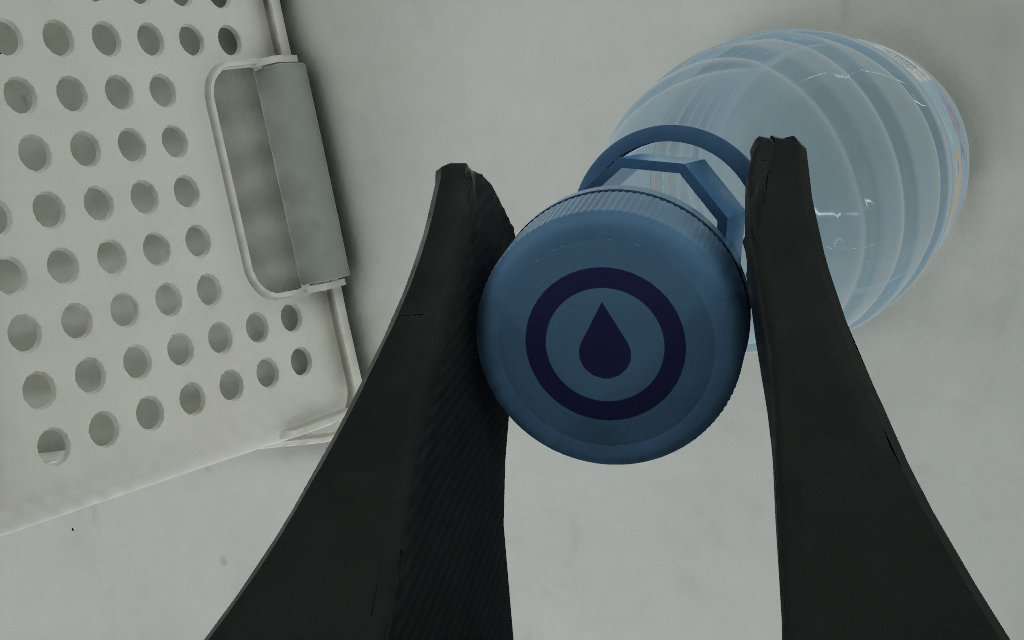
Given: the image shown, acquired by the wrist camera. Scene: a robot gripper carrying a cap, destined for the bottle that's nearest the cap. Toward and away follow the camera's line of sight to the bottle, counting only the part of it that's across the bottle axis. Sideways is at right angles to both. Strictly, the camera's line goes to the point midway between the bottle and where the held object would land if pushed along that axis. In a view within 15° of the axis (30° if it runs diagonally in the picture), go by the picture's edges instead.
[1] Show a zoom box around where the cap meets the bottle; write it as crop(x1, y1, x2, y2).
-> crop(440, 0, 1010, 570)
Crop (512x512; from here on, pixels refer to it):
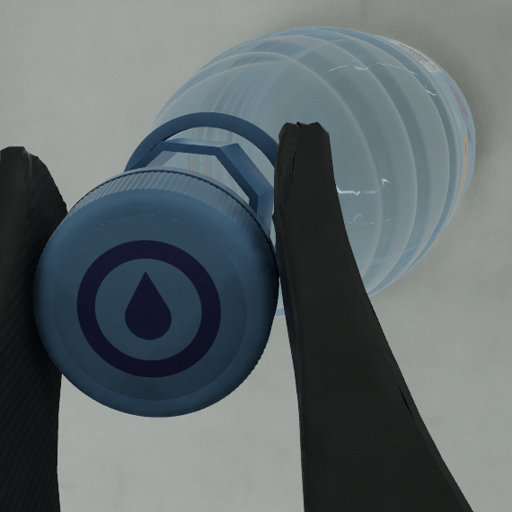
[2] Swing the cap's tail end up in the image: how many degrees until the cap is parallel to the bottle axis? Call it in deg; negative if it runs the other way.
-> +11
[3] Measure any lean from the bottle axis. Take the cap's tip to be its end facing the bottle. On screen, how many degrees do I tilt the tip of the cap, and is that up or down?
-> 11°, down
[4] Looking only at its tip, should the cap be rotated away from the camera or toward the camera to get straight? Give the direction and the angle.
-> Toward the camera, 9°
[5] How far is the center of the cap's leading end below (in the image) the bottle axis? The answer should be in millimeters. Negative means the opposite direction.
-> +7.0
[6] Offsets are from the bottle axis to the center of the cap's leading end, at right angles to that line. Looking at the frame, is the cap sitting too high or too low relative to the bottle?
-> Too low
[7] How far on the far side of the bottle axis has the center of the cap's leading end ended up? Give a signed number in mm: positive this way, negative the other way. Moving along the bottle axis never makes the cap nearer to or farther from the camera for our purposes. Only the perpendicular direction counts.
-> -3.5
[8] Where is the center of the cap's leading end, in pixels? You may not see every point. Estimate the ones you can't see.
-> x=162, y=278
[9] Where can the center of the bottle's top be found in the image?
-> x=183, y=217
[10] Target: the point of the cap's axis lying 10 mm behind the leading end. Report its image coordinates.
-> x=151, y=301
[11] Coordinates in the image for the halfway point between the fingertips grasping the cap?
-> x=161, y=184
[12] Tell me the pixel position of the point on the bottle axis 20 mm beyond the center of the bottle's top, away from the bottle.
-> x=136, y=235
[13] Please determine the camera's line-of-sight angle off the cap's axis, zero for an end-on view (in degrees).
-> 19
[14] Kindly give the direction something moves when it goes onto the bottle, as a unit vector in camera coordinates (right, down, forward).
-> [0.44, -0.19, 0.88]
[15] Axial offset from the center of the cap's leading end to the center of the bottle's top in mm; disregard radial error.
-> 25.8 mm
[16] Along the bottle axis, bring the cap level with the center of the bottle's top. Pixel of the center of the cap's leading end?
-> x=220, y=249
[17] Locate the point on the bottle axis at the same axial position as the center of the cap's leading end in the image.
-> x=120, y=241
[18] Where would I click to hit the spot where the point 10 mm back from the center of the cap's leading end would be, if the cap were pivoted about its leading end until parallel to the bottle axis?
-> x=135, y=292
